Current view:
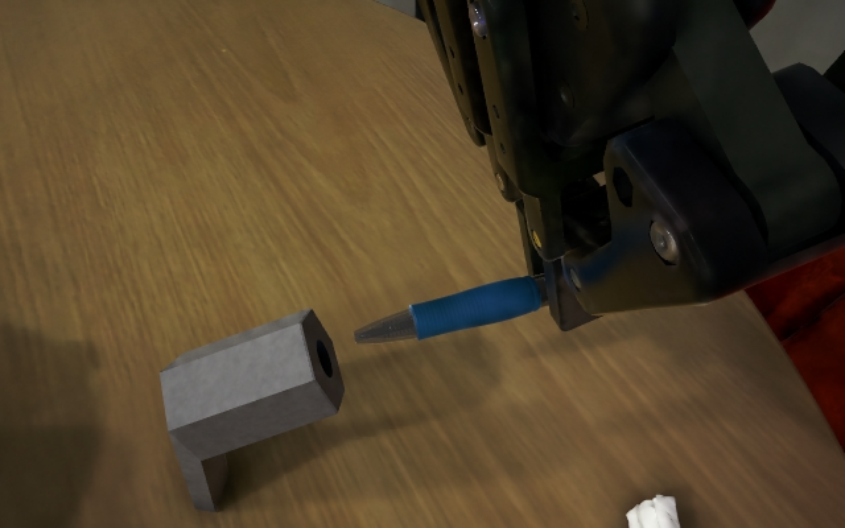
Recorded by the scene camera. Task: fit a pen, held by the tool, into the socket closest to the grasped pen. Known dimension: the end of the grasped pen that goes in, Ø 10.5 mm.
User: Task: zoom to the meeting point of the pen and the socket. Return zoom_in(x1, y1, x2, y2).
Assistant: zoom_in(280, 220, 500, 440)
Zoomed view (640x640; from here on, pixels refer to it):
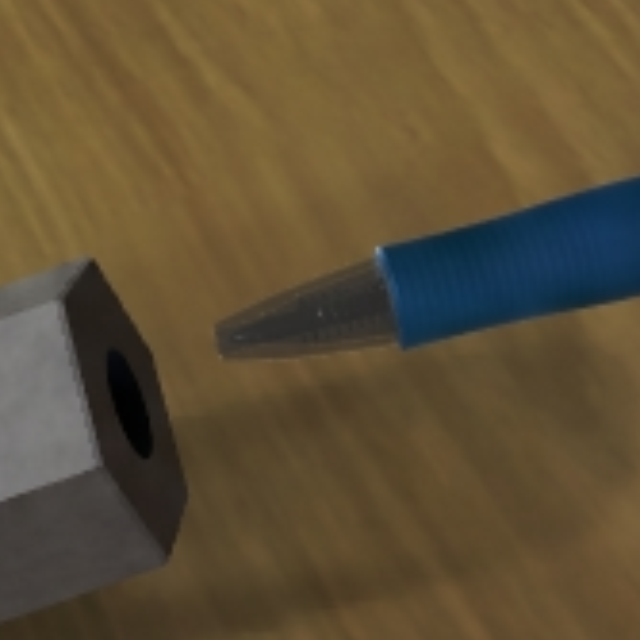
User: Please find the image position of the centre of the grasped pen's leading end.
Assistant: (216, 343)
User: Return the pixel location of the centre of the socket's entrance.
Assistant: (129, 403)
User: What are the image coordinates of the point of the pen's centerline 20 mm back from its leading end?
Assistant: (418, 293)
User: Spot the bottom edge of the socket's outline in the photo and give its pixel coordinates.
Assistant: (148, 459)
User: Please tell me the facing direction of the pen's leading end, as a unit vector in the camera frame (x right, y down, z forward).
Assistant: [-0.96, 0.22, -0.19]
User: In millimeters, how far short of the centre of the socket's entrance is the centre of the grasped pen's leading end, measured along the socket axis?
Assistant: 10.8 mm
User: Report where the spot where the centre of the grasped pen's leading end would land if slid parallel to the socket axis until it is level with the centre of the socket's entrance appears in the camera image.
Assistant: (110, 380)
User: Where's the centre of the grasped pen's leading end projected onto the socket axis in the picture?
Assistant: (233, 366)
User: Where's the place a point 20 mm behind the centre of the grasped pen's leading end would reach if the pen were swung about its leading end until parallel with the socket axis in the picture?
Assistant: (415, 272)
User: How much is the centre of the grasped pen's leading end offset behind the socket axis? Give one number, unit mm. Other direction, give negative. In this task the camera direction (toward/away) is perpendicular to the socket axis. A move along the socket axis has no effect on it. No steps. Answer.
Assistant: -4.2
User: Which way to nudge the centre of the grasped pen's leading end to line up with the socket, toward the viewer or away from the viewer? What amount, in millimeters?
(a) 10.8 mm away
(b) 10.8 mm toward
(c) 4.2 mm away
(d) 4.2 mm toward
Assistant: c
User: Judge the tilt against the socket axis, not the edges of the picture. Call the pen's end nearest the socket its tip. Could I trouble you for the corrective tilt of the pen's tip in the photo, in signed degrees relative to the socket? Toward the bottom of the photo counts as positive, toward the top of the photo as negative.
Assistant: +6°
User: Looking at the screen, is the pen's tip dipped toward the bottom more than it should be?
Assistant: No
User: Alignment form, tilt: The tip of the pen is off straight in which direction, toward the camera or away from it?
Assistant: The tip is off straight by 14° toward the camera.
